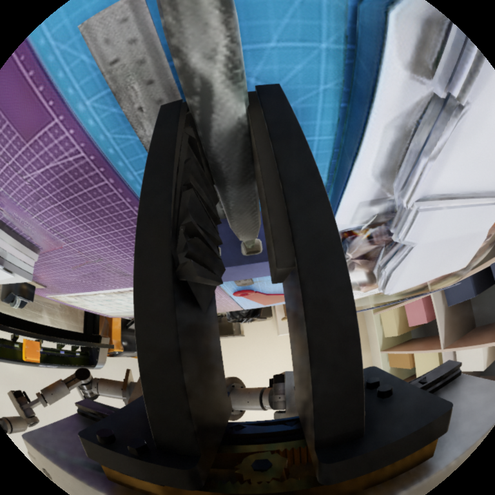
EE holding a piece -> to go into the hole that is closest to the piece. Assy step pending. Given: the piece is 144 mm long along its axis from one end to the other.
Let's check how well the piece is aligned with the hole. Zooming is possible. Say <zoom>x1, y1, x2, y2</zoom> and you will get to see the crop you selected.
<zoom>200, 190, 310, 300</zoom>
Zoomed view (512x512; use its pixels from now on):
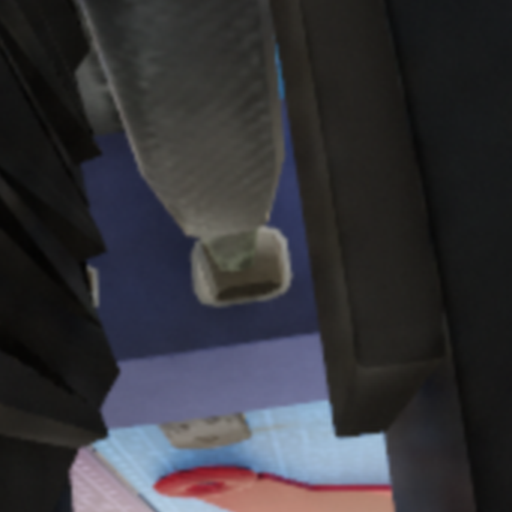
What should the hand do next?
Shift the piece 8 mm further from the camera. Then push it straight in.
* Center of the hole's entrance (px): [240, 265]
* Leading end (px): [237, 267]
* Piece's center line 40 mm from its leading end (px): [195, 79]
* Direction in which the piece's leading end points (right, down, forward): [0.11, 0.41, 0.91]
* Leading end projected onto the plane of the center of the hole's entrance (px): [251, 318]
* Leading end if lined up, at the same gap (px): [225, 210]
